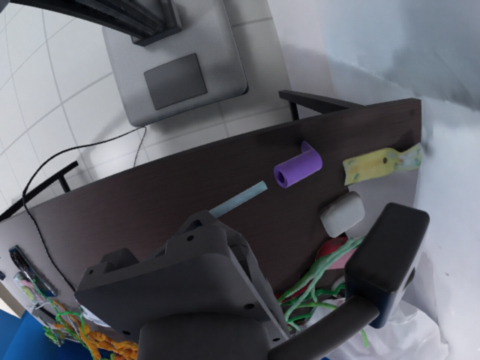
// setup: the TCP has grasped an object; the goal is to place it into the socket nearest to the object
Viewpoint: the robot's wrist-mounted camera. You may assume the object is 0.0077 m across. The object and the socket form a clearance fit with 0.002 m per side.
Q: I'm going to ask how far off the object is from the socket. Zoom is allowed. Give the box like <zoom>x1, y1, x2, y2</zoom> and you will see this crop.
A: <zoom>220, 150, 320, 250</zoom>
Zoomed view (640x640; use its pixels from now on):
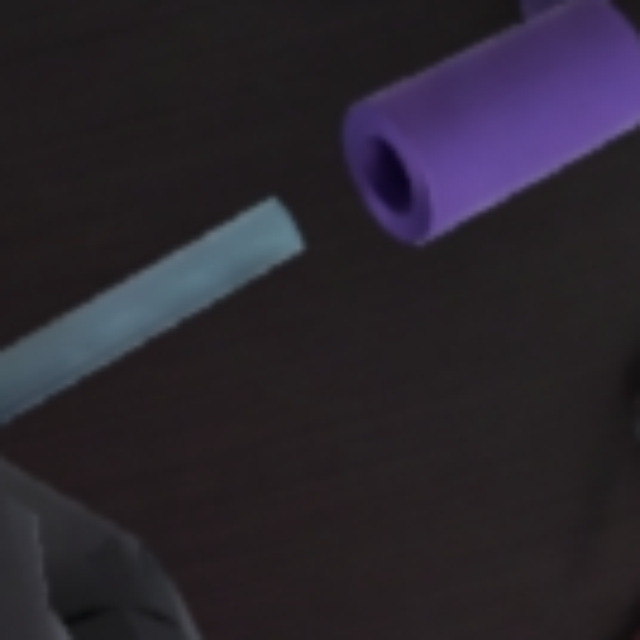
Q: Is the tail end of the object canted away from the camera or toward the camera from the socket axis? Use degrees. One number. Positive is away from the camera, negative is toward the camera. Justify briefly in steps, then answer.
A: If it were straight, the object would be seen about 68° from end-on
It's seen about 74° from end-on
Its tail end leans 74 - 68 = 6° away from the camera, so its leading end points toward the camera
So: 6
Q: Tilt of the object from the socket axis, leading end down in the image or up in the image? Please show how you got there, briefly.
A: Leading end at (285, 224)
30 mm back along its center line: (81, 342)
If it were straight, that would be at (78, 327)
The difference has a component of 14.0 px down in the image
At about 8.24 px/mm, that's 14.0 / 8.24 = 1.7 mm
Its tail end leans asin(1.7 / 30) = 3° that way, so its leading end points up in the image
So: Up
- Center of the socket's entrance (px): (386, 174)
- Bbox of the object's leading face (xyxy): [269, 197, 301, 250]
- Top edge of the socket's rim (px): (366, 134)
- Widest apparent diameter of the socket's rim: 89 px
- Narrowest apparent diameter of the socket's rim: 40 px
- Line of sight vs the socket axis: 64 degrees
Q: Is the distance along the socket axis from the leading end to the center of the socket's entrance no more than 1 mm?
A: No
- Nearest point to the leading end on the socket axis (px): (287, 225)
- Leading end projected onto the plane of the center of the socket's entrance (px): (384, 174)
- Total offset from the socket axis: 0.5 mm
